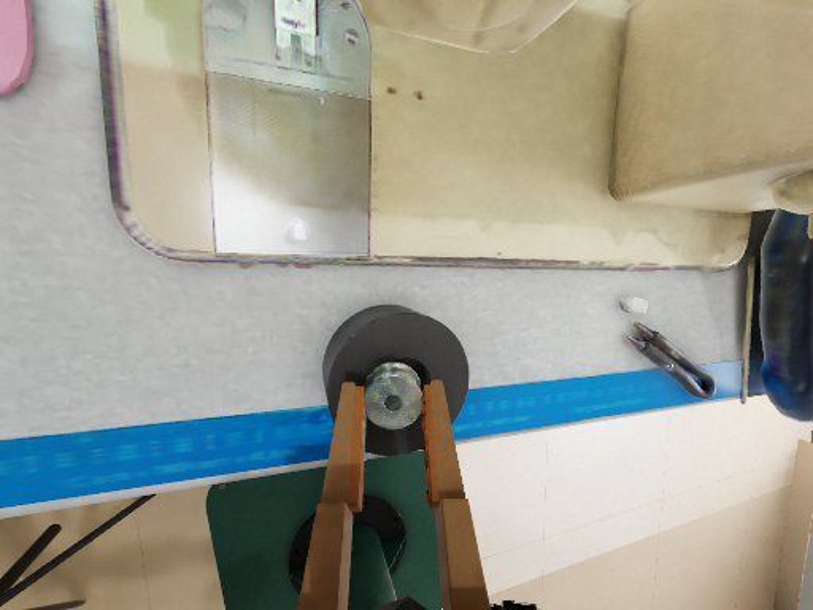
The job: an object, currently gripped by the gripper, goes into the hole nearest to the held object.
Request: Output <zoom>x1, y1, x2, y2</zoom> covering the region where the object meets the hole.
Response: <zoom>300, 270, 470, 440</zoom>
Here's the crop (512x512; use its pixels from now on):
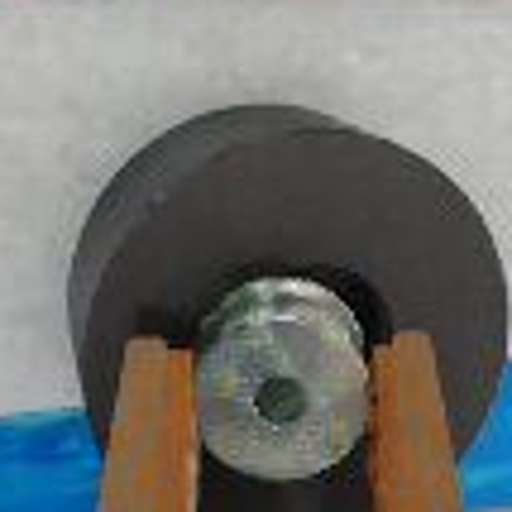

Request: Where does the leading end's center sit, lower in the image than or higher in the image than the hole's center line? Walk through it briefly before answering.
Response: Leading end at (280, 354), hole at (311, 350)
Gap along the axis ≈ 17.6 mm
Pushed straight in, it lands at (246, 308)
Its miss has a component of 48.8 px up in the image
Scale that way ≈ 6.82 px/mm
Offset = 48.8 / 6.82 = 7.2 mm
=> Higher

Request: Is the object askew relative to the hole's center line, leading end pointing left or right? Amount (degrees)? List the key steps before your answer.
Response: Leading end at (280, 354)
10 mm back along its center line: (280, 397)
If it were straight, that would be at (304, 385)
The difference has a component of 22.9 px left
At about 8.56 px/mm, that's 22.9 / 8.56 = 2.7 mm
Its rear end leans asin(2.7 / 10) = 16° that way, so its leading end points right
=> Right, 16°

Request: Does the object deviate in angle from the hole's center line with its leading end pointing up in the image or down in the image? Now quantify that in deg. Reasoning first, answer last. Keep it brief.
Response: Leading end at (280, 354)
10 mm back along its center line: (280, 397)
If it were straight, that would be at (304, 385)
The difference has a component of 10.4 px down in the image
At about 8.43 px/mm, that's 10.4 / 8.43 = 1.2 mm
Its rear end leans asin(1.2 / 10) = 7° that way, so its leading end points up in the image
=> Up, 7°

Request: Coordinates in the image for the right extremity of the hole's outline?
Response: (393, 340)

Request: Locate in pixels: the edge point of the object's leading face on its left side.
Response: (196, 352)

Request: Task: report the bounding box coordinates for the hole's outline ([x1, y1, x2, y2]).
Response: [225, 264, 393, 435]

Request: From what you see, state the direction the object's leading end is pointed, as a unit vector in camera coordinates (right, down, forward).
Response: [-0.04, -0.25, 0.97]
